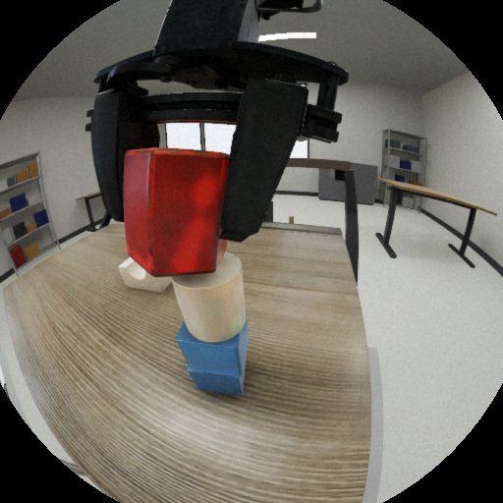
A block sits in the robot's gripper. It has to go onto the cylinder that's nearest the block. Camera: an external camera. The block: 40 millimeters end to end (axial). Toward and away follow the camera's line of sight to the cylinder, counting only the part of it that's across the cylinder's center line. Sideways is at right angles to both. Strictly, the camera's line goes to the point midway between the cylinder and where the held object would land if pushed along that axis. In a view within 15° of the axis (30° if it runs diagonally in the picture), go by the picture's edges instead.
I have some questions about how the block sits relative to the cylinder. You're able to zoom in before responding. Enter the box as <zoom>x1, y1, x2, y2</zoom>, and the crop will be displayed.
<zoom>90, 160, 300, 370</zoom>
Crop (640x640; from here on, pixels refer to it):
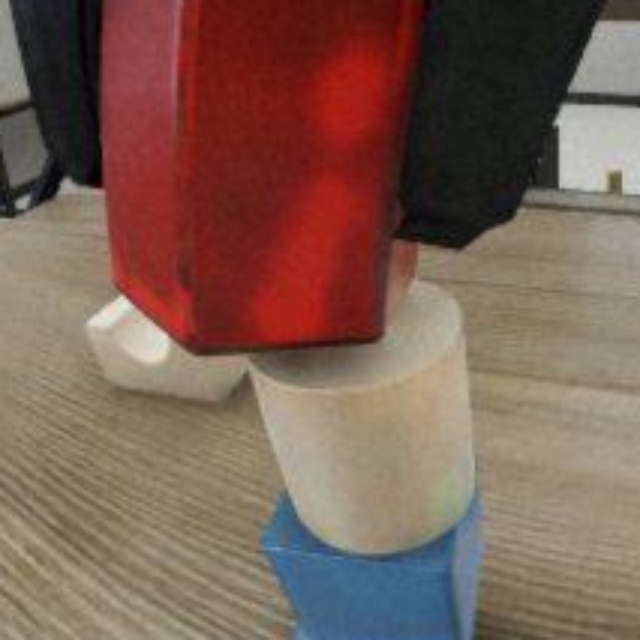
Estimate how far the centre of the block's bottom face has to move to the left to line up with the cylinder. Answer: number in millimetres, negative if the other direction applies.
-9.9
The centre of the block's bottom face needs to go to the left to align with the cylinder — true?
No
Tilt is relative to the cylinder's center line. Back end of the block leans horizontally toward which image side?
Right
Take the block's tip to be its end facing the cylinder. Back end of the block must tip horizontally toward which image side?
Left
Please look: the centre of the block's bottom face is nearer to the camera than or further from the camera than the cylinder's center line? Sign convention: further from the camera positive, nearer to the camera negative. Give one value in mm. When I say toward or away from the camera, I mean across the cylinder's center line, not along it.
+6.9
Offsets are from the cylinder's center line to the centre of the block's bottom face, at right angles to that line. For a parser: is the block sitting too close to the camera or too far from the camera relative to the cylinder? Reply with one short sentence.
It is too far from the camera.
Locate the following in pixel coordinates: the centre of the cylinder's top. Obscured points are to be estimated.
(351, 322)
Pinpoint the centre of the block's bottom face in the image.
(267, 285)
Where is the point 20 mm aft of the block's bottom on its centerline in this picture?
(270, 138)
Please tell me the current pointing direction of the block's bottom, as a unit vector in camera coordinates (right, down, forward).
[-0.16, 0.90, 0.41]
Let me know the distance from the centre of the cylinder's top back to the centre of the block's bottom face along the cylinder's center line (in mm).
4.3
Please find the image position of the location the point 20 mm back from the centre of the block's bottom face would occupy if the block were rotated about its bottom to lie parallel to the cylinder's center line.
(239, 140)
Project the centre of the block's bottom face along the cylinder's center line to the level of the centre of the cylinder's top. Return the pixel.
(274, 313)
